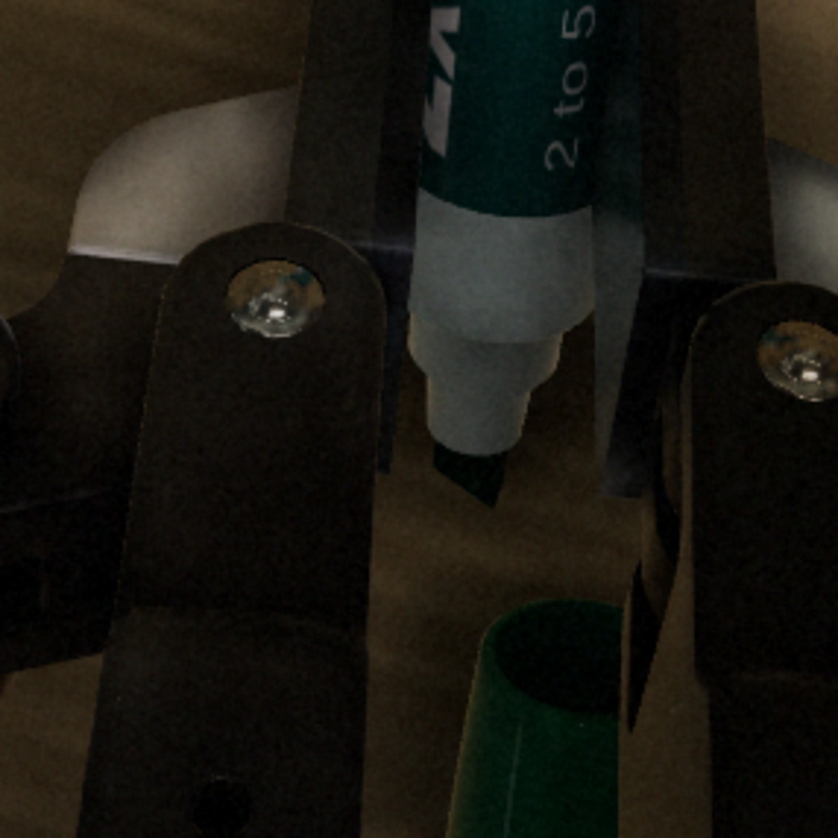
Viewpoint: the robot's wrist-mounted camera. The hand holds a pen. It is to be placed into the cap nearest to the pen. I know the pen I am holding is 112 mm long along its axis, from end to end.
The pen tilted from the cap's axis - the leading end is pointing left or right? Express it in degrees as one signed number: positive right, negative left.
-2
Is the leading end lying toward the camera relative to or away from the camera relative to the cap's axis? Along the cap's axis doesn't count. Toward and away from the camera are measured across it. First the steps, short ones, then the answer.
Leading end at [479, 490], cap at [583, 655]
Gap along the axis ≈ 9.9 mm
Pushed straight in, it lands at [469, 604]
Its miss has a component of 36.8 px away from the camera
Scale that way ≈ 7.86 px/mm
Offset = 36.8 / 7.86 = 4.7 mm
Answer: away
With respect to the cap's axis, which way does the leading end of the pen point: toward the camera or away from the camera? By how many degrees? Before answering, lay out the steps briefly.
If it were straight, the pen would be seen about 59° from end-on
It's seen about 50° from end-on
Its back end leans 59 - 50 = 9° toward the camera, so its leading end points away from the camera
Answer: away, 9°
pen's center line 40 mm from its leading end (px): [535, 33]
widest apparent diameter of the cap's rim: 181 px
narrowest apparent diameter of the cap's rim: 109 px
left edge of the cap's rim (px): [493, 644]
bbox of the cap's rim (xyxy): [494, 602, 673, 713]
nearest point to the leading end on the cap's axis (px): [595, 539]
